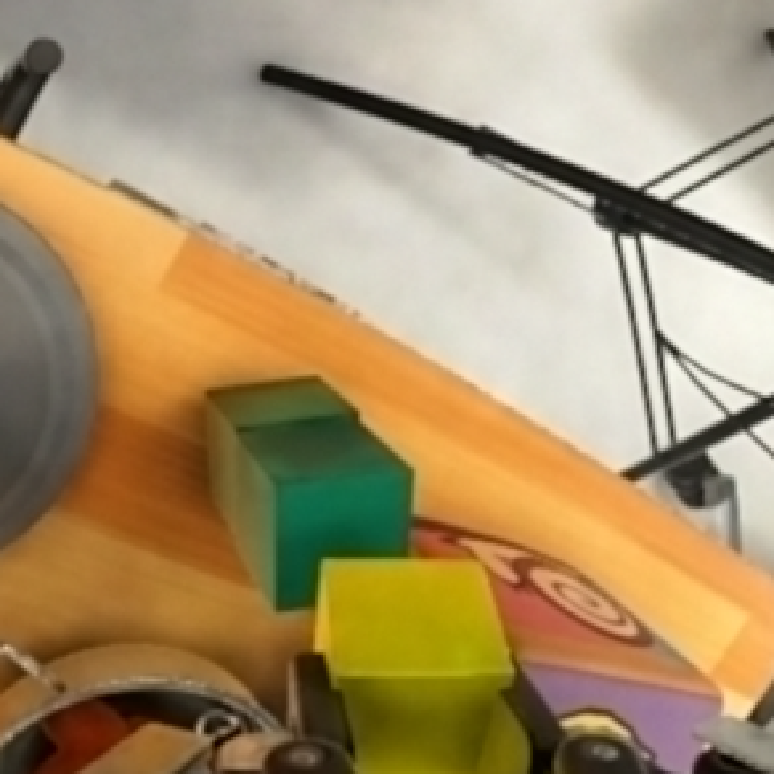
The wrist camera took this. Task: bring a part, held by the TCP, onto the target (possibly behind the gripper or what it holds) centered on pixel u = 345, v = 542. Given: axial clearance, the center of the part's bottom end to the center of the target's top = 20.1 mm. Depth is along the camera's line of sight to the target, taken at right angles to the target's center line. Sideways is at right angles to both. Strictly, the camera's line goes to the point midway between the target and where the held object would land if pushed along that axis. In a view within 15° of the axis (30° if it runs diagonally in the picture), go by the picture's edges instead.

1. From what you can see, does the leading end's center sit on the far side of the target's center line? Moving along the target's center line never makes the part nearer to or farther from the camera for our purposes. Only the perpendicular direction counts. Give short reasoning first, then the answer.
Leading end at (393, 620), target at (345, 542)
Gap along the axis ≈ 20.1 mm
Pushed straight on, it lands at (354, 571)
Its miss has a component of 28.2 px to the far side
Scale that way ≈ 4.05 px/mm
Offset = 28.2 / 4.05 = 7.0 mm
So: yes
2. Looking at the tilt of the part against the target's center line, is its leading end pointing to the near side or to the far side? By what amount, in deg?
0 degrees
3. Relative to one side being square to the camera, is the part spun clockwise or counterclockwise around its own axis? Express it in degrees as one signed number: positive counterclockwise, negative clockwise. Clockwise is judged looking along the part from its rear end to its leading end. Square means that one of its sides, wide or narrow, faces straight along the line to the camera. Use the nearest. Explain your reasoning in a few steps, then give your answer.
Across its leading end, its midline runs from (316, 620) to (468, 621)
Square to the camera, that would run from (318, 634) to (469, 607)
So it's rolled about 14° clockwise
So: -14
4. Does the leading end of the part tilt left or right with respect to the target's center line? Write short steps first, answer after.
Leading end at (393, 620)
20 mm back along its center line: (407, 699)
If it were straight, that would be at (439, 679)
The difference has a component of 37.5 px left
At about 5.82 px/mm, that's 37.5 / 5.82 = 6.4 mm
Its rear end leans asin(6.4 / 20) = 19° that way, so its leading end points right
So: right
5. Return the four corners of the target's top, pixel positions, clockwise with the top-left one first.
(274, 483), (417, 468), (407, 595), (273, 616)
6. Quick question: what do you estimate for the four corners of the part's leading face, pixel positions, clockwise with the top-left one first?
(322, 558), (481, 560), (455, 675), (311, 675)
